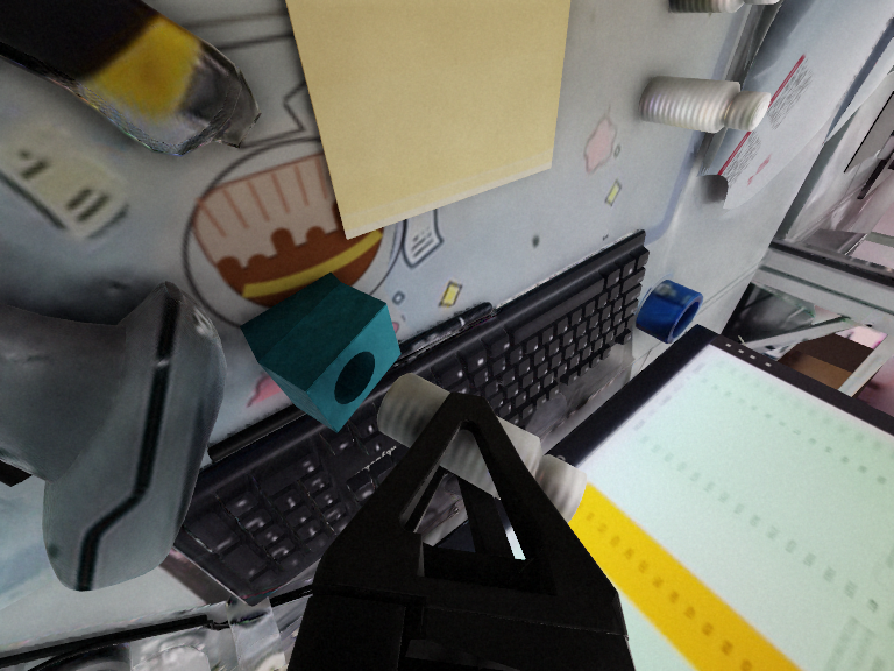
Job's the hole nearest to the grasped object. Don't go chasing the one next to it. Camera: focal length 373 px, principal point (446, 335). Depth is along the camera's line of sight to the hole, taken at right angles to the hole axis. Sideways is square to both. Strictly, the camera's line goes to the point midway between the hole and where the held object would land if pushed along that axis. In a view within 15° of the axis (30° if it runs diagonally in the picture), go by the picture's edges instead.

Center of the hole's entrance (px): (355, 377)
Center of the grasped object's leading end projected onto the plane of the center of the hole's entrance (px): (343, 371)
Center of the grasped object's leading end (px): (392, 399)
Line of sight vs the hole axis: 60°
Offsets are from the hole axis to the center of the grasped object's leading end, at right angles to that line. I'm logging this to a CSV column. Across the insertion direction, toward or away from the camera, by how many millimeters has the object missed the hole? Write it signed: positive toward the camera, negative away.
12.2
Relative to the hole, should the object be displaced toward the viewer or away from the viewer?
Away from the viewer
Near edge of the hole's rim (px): (342, 369)
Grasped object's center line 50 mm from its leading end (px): (502, 458)
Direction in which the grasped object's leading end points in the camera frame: [-0.88, -0.41, 0.25]
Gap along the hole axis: 27.5 mm
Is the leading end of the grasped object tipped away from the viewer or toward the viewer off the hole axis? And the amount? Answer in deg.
Toward, 6°
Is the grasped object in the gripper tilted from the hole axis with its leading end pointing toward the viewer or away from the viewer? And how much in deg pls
Toward, 6°
